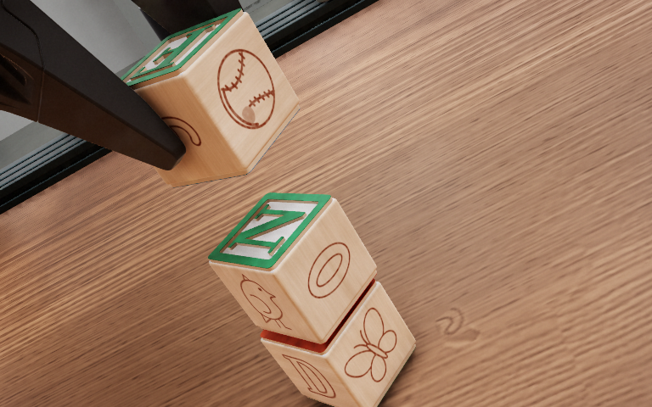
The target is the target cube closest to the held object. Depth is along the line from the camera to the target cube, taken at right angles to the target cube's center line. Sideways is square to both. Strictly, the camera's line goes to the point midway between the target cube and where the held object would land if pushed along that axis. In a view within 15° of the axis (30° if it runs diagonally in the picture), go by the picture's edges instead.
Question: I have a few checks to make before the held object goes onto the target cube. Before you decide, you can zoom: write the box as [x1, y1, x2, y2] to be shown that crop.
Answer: [110, 40, 430, 360]
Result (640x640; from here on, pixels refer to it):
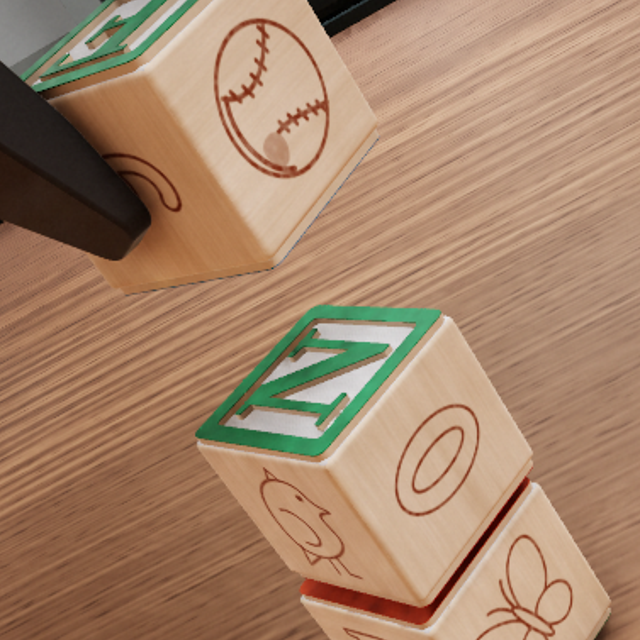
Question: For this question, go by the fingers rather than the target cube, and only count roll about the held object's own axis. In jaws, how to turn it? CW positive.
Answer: +12.0°
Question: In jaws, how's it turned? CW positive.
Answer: -12.0°
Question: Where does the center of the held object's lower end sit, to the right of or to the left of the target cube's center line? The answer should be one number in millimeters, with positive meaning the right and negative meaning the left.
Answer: 4.9
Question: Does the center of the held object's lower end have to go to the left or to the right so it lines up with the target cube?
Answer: left
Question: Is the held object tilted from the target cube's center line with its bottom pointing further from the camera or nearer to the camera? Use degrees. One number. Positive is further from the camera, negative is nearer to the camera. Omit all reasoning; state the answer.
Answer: -0.6
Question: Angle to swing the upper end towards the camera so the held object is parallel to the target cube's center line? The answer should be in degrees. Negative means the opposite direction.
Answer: 0.6
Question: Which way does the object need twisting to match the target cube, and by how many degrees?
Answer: Clockwise, 11.3°
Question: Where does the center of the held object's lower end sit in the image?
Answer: (252, 214)
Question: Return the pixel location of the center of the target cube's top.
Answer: (315, 373)
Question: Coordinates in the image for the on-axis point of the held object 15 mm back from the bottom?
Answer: (189, 120)
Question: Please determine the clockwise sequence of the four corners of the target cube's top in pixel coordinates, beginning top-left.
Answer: (313, 303), (445, 308), (318, 457), (190, 437)
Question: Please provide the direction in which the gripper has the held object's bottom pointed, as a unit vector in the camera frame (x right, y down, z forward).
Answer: [0.47, 0.75, 0.46]
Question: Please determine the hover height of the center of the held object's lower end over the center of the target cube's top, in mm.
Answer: 24.9 mm
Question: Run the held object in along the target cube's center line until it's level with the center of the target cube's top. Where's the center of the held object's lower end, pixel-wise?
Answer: (345, 354)
